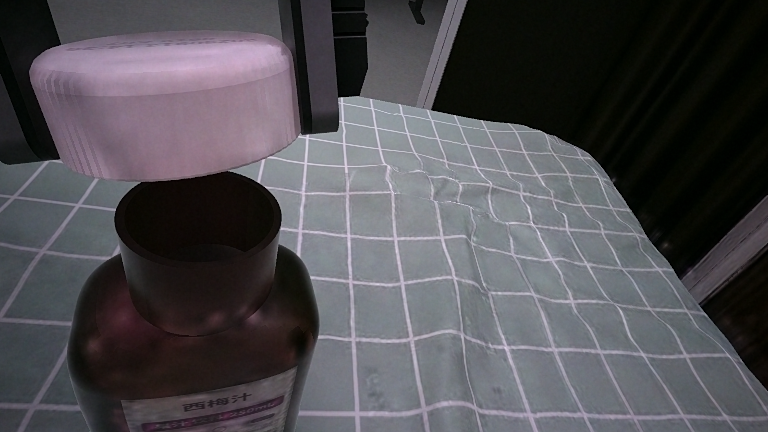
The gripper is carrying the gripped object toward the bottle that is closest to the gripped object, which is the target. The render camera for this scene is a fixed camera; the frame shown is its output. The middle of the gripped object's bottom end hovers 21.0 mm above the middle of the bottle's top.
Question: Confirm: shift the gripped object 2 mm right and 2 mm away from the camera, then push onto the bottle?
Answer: Not yet. Tilt the gripped object's tail end 10 deg right and 13 deg towards the camera, pivoting on its lower end. Then make that move, and slide it straight on.
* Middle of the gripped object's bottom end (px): (191, 135)
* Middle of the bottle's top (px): (203, 212)
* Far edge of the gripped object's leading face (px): (195, 106)
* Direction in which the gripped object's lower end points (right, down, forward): [0.00, 0.86, 0.50]
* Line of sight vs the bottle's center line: 49 deg
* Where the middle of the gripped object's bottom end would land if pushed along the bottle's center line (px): (195, 217)
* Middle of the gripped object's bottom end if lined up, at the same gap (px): (202, 131)
